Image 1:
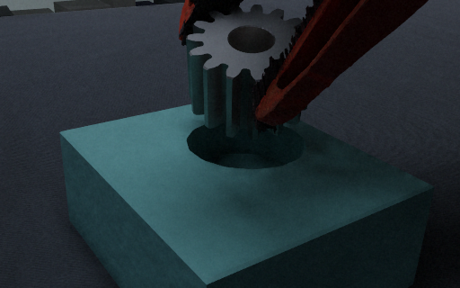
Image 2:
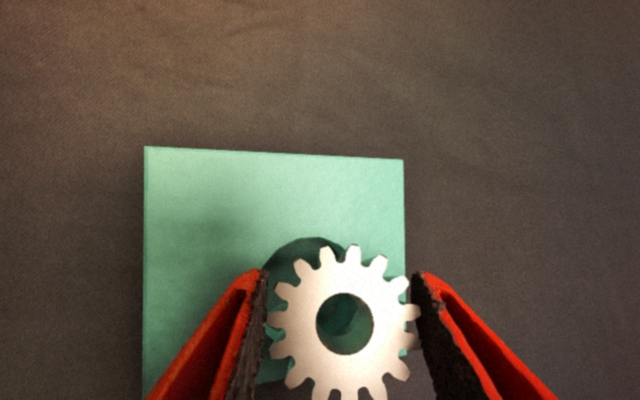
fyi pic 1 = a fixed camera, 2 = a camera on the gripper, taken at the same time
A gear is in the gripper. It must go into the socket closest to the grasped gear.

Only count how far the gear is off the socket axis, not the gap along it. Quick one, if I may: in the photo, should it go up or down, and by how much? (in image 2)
Up, 4 mm

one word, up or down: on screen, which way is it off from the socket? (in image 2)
down

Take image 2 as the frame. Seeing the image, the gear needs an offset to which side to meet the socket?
The left

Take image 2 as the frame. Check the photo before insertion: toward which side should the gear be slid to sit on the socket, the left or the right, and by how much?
The left, 5 mm

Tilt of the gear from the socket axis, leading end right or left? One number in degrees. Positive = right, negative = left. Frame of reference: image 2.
17

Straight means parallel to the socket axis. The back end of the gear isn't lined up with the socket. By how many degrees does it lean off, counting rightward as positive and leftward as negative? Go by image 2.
-17°

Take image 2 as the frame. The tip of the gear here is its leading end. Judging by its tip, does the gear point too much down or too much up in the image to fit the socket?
down

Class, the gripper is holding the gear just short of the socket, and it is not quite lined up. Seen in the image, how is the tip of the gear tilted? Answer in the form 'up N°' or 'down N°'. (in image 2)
down 13°
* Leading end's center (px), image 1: (248, 98)
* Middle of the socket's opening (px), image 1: (246, 141)
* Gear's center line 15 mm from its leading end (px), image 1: (250, 64)
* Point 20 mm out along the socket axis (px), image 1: (248, 88)
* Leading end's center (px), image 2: (336, 312)
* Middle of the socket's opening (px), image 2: (310, 292)
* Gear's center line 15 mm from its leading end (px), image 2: (340, 318)
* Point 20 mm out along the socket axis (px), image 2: (329, 308)
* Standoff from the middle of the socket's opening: 14 mm
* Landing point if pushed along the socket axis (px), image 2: (322, 301)
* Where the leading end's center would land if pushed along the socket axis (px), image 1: (246, 134)

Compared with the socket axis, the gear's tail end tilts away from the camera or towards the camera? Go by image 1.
Towards
